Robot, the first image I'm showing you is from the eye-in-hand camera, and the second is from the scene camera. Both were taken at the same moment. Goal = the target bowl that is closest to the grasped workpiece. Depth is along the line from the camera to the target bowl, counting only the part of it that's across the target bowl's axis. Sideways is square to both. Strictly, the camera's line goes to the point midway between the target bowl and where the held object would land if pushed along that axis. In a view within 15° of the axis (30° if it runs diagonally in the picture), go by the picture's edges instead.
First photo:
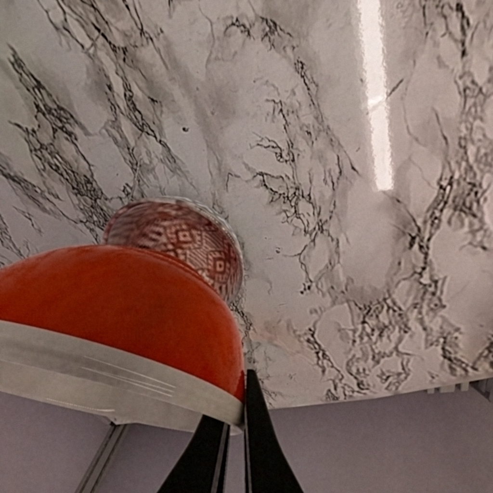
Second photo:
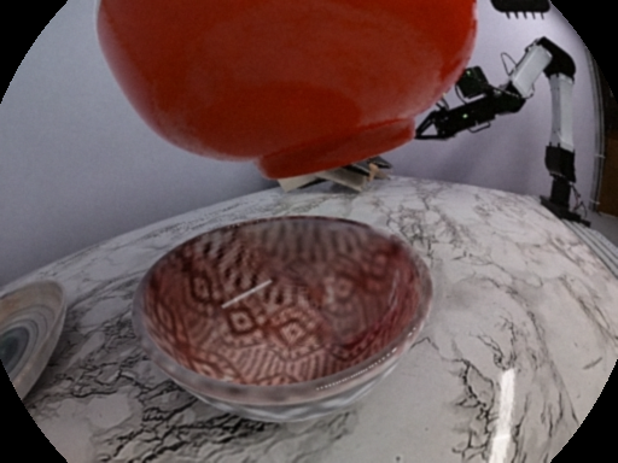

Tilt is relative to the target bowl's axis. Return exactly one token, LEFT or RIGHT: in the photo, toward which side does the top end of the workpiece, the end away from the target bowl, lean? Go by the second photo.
LEFT
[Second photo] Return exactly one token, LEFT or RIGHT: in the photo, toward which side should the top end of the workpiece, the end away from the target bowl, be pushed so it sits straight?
RIGHT
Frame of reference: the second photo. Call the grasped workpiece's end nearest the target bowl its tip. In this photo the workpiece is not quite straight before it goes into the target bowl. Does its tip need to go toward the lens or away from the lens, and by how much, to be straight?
Toward the lens, 5°
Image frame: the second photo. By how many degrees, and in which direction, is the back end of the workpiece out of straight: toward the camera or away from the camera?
5°, toward the camera
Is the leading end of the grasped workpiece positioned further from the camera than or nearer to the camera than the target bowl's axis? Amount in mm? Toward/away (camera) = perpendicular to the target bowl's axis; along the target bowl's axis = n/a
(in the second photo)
Nearer, 3.2 mm
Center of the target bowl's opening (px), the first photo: (172, 269)
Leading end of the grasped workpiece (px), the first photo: (163, 280)
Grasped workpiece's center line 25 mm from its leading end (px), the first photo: (142, 318)
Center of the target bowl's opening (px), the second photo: (276, 258)
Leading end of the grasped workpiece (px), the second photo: (337, 150)
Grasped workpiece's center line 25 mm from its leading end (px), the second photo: (314, 81)
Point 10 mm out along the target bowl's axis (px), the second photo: (273, 235)
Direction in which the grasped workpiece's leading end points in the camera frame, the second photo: [0.31, 0.85, 0.43]
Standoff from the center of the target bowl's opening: 40.8 mm
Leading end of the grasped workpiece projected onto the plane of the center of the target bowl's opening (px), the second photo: (338, 258)
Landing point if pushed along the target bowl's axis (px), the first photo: (186, 249)
